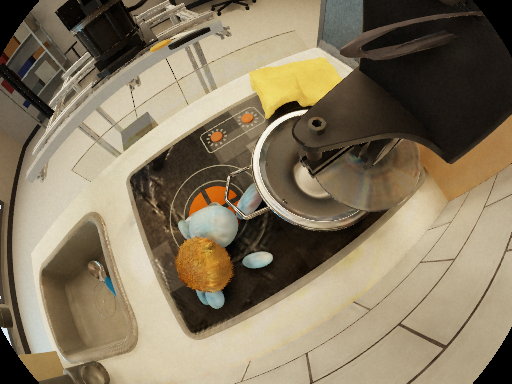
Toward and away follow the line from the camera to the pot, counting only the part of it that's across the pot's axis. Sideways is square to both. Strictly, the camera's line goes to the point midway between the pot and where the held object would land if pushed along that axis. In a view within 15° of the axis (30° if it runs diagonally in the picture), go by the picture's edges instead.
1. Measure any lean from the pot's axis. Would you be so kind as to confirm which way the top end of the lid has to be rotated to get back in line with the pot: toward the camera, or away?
Away
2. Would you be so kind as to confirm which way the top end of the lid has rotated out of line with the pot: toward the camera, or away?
Toward
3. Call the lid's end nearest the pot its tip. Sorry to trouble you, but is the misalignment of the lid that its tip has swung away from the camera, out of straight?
Yes
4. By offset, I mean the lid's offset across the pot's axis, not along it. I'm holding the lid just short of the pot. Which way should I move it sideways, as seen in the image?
Left.
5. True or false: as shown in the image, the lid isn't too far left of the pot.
True
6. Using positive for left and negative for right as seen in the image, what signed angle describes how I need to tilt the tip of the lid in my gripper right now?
3.5°
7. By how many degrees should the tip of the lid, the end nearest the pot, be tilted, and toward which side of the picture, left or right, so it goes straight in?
3.5° to the left
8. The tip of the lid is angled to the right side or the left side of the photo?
It is angled to the right side.
